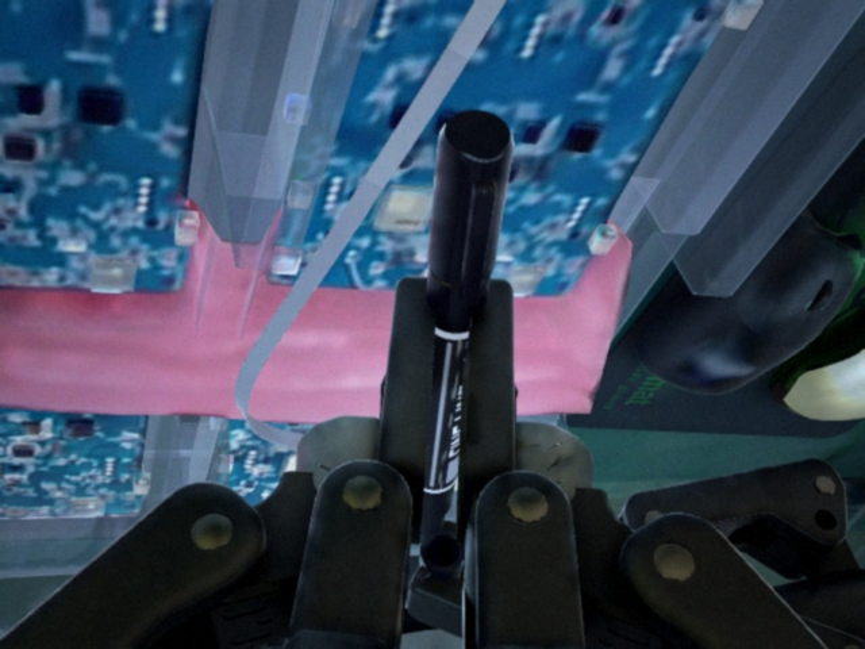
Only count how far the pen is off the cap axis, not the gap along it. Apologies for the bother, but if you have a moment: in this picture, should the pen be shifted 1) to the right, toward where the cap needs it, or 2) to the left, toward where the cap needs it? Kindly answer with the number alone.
1

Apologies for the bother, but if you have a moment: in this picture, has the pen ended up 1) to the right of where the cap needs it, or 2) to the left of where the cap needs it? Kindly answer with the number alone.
2

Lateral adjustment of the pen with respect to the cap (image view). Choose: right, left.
Right
